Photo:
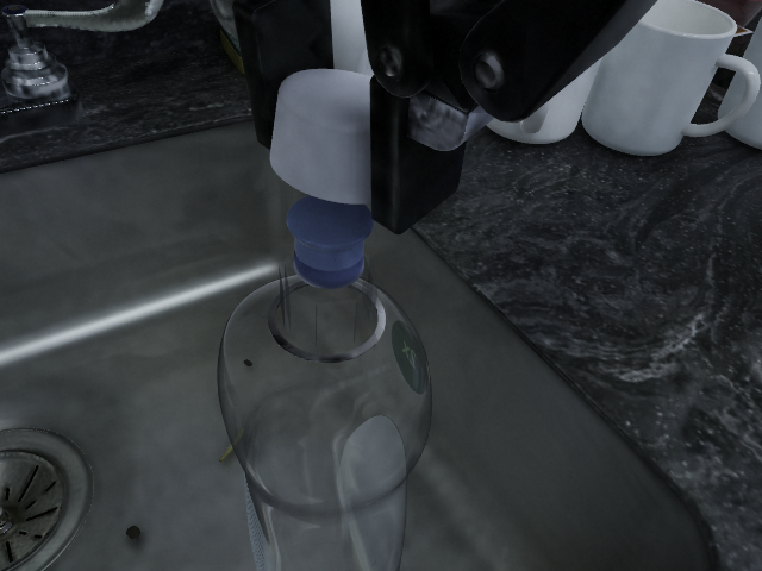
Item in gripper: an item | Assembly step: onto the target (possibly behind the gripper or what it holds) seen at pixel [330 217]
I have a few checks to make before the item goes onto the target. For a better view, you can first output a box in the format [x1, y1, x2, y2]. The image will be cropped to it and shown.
[230, 40, 460, 270]
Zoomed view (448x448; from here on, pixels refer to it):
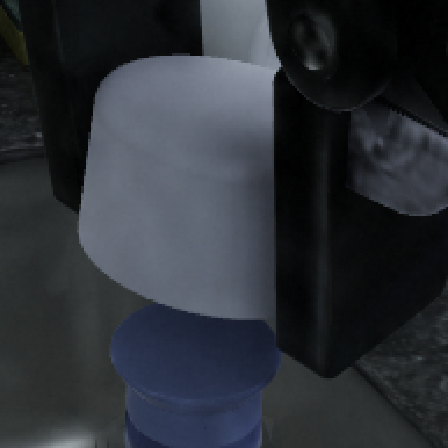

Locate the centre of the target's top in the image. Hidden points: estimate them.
(196, 345)

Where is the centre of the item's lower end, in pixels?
(211, 247)

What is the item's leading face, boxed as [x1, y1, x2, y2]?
[77, 184, 340, 320]

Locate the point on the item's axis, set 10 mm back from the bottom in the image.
(226, 171)

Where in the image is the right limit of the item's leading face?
(340, 270)

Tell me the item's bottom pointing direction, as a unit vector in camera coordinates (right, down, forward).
[-0.21, 0.76, 0.61]

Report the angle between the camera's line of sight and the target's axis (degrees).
53

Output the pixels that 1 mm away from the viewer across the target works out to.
5.0

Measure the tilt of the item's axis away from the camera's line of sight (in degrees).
62

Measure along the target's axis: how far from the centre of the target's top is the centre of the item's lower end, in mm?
8.8 mm

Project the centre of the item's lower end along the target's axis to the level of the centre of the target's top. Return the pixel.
(209, 307)

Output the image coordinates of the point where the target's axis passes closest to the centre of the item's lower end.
(198, 284)

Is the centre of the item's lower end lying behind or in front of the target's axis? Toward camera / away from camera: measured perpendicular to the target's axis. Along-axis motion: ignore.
behind

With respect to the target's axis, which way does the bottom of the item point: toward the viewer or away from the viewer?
toward

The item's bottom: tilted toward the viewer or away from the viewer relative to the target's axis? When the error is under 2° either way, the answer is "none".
toward
